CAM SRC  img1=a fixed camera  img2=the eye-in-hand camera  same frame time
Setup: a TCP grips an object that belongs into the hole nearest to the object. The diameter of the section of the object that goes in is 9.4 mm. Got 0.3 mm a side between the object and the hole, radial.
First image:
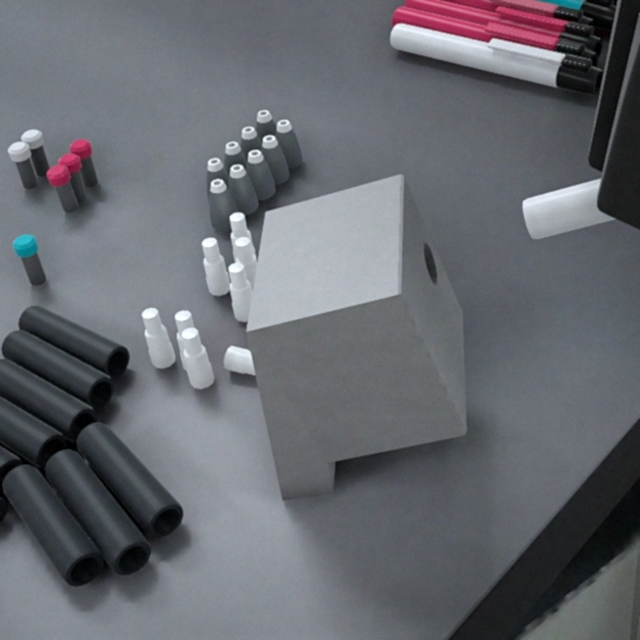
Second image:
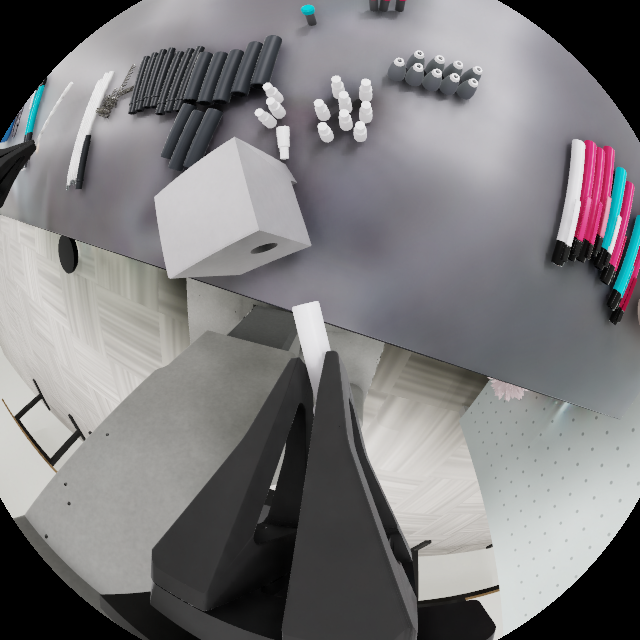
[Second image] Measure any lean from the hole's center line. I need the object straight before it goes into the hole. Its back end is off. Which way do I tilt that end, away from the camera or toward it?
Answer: Away from the camera.

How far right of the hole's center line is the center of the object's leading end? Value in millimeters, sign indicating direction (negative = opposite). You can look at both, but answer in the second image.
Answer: 8.0

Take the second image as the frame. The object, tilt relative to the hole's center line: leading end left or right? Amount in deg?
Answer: 4 degrees right

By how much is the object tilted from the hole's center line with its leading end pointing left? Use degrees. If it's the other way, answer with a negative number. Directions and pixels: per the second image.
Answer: -4

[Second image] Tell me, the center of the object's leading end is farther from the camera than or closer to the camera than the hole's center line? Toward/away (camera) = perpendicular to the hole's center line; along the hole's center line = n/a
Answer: Closer

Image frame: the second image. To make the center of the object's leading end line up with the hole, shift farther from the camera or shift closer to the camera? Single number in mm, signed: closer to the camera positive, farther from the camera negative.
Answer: -2.1
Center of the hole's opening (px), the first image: [430, 263]
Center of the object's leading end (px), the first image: [528, 219]
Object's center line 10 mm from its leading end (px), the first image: [571, 208]
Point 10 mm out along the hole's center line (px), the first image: [472, 253]
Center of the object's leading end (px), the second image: [305, 303]
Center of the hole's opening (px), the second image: [263, 248]
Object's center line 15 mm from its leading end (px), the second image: [315, 346]
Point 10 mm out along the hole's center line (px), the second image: [271, 274]
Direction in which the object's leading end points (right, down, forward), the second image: [-0.23, -0.97, -0.06]
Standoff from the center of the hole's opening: 23.2 mm
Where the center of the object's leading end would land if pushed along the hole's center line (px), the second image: [285, 240]
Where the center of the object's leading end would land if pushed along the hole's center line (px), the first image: [432, 244]
